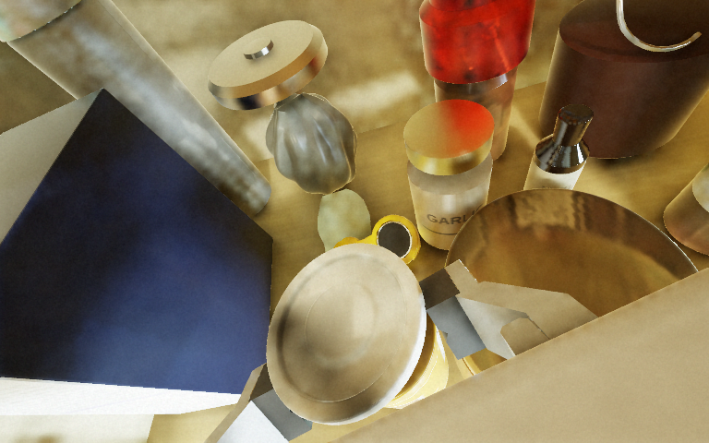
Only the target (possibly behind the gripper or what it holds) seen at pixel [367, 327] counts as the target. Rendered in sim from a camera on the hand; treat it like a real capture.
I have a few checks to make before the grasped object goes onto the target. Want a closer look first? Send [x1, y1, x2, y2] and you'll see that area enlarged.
[180, 143, 480, 443]
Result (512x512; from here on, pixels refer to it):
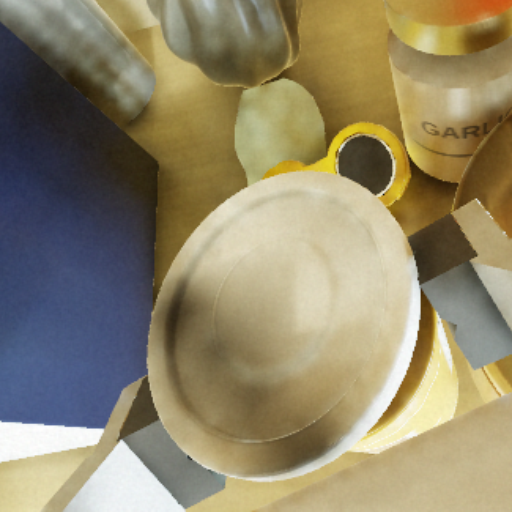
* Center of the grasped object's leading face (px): (279, 306)
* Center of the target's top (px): (320, 315)
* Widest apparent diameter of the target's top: 237 px
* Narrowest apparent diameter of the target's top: 218 px
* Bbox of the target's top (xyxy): [215, 212, 434, 447]
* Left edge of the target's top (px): (216, 323)
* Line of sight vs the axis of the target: 19.7°
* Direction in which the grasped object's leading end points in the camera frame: [0.47, 0.58, 0.67]
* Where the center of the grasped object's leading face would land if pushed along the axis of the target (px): (318, 336)
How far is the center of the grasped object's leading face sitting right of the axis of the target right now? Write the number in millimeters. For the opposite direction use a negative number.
0
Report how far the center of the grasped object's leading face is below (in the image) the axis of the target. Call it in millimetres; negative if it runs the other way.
4
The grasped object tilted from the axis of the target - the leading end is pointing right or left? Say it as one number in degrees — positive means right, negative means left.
11.1
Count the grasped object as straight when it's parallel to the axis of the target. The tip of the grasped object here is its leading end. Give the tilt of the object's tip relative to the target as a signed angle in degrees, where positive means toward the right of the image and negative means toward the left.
+11.1°
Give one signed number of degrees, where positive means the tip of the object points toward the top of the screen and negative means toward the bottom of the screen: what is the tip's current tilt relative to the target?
-6.8
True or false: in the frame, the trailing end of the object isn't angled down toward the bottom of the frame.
True
